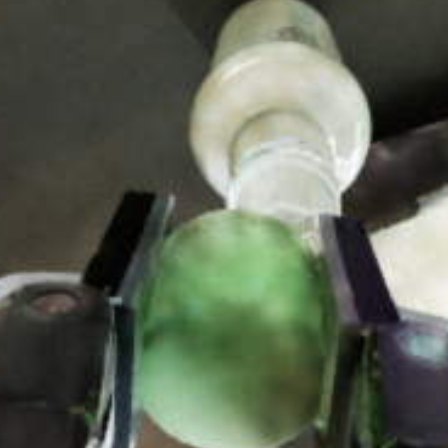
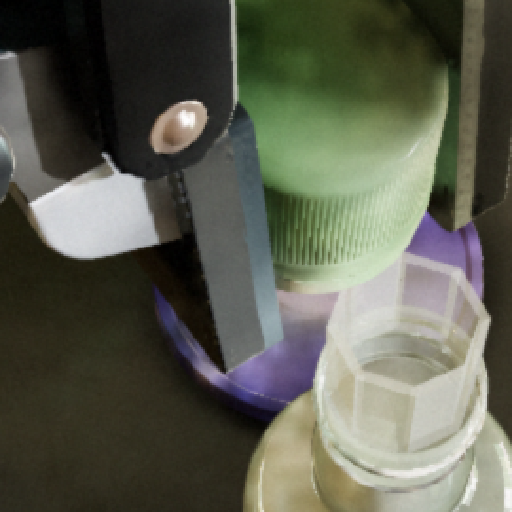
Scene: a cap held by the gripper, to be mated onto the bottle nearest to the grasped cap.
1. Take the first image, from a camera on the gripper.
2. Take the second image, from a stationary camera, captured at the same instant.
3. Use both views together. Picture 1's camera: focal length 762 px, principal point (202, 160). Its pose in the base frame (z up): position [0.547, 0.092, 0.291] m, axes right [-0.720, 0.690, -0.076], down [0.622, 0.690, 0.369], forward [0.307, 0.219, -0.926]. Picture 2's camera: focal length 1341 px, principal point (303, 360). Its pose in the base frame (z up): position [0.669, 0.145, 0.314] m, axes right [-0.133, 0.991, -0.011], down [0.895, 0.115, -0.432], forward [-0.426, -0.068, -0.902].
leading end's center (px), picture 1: (237, 279)
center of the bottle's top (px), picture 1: (285, 250)
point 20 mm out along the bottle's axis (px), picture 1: (288, 308)
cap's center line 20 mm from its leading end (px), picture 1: (230, 370)
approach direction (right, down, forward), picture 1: [0.08, -0.37, 0.93]
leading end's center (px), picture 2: (309, 191)
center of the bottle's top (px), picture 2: (408, 322)
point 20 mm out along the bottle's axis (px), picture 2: (419, 241)
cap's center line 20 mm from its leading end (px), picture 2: (315, 88)
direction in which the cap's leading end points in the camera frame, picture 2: [-0.02, 0.37, 0.93]
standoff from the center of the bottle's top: 27.3 mm
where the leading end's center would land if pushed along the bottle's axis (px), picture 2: (310, 308)
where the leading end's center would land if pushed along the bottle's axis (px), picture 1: (242, 204)
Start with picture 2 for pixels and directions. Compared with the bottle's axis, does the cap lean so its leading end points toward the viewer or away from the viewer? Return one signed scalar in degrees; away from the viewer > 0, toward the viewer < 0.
4
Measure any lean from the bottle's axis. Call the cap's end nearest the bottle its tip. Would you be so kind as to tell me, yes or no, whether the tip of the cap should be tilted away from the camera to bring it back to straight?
No
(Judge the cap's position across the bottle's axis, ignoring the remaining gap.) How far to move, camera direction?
1.3 mm toward the camera.
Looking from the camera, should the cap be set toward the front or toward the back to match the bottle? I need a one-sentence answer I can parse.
It should be set toward the front.
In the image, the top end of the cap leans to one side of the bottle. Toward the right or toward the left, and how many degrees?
Toward the right, 2°
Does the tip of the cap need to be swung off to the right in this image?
Yes.
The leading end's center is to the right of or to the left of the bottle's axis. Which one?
left
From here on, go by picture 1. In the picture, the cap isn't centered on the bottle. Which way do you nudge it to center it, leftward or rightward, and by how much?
Rightward, 8.1 mm
